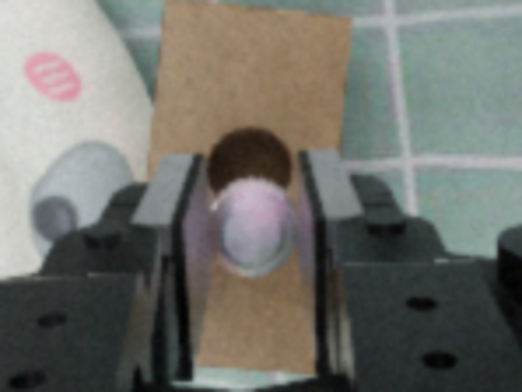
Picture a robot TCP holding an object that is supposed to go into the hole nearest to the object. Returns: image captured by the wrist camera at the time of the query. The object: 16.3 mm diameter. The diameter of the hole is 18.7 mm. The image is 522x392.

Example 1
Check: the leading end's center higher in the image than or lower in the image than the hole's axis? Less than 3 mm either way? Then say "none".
Lower

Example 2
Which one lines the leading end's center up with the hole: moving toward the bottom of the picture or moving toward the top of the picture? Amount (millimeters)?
Up, 8 mm

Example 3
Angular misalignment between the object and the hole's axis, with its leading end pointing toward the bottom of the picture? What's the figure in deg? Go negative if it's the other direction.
+1
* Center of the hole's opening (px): x=249, y=173
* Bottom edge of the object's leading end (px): x=252, y=264
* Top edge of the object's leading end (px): x=252, y=175
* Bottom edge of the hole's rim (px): x=249, y=219
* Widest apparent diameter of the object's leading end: 90 px
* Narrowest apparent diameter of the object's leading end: 88 px
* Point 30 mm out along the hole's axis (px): x=250, y=183
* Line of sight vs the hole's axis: 3°
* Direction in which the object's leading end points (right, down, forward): [-0.08, -0.01, 1.00]

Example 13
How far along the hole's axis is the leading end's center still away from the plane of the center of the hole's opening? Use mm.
Unclear when looking along the axis: about 10 to 28 mm. A side view would help.
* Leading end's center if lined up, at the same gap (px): x=250, y=178
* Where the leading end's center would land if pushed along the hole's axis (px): x=252, y=212
